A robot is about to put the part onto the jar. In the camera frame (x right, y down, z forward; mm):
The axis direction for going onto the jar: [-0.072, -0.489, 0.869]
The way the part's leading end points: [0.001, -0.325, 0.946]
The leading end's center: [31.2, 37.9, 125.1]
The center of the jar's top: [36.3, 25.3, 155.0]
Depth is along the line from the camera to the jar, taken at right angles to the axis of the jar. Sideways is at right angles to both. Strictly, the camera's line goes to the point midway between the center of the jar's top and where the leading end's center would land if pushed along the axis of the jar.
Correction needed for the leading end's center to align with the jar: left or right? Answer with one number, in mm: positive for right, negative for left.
5.4
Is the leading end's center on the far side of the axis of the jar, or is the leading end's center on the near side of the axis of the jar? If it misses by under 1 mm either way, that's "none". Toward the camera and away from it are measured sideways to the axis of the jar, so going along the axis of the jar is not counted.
Near side
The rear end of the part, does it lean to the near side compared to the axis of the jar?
Yes
